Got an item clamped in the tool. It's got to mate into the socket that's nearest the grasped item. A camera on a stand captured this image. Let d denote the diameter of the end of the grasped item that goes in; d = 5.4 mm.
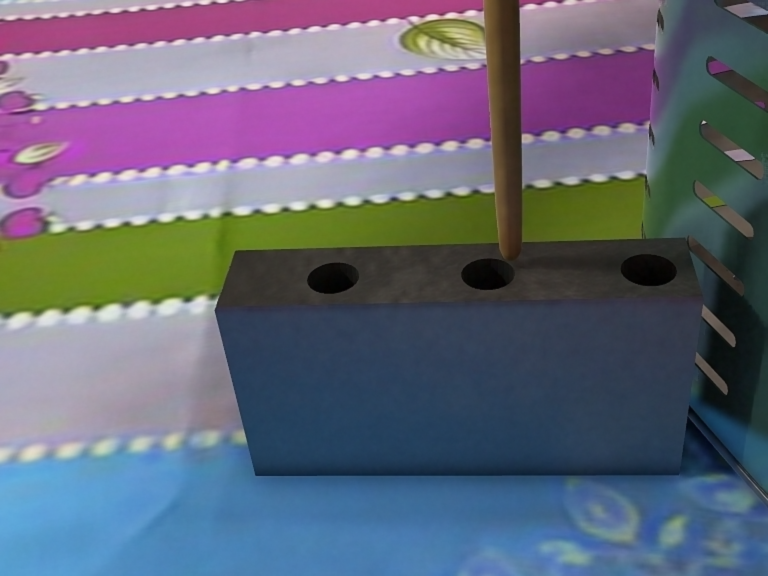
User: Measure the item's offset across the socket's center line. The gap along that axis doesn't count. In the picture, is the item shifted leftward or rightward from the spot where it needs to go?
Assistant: It's shifted rightward.
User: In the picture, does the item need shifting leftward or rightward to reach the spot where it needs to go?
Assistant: It needs shifting leftward.
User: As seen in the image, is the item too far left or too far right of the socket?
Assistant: Too far right
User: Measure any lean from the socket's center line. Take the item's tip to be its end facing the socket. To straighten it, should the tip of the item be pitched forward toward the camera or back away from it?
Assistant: The tip should be pitched forward toward the camera.
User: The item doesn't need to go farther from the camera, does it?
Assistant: No, it doesn't.
